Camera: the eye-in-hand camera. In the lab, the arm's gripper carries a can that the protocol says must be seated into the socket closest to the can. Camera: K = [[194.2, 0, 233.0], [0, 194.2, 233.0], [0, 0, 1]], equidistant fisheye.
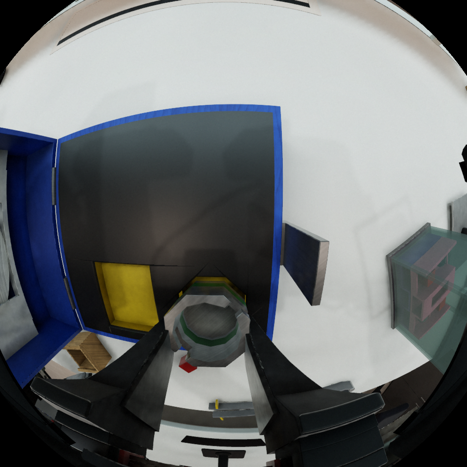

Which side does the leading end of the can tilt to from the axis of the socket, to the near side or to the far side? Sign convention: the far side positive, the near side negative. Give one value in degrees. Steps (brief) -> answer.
Leading end at (211, 312)
30 mm back along its center line: (206, 334)
If it were straight, that would be at (205, 344)
The difference has a component of 8.8 px to the near side
At about 1.43 px/mm, that's 8.8 / 1.43 = 6.2 mm
Its tail end leans asin(6.2 / 30) = 12° that way, so its leading end points to the far side
Answer: 12
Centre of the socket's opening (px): (211, 308)
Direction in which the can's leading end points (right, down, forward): [-0.03, 0.02, 1.00]
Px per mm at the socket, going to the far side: 1.3
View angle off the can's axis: 23°
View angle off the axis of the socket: 33°
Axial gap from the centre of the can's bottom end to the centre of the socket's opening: 5.0 mm
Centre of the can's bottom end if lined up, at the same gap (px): (210, 312)
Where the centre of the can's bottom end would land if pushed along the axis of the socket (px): (212, 308)
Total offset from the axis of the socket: 0.3 mm
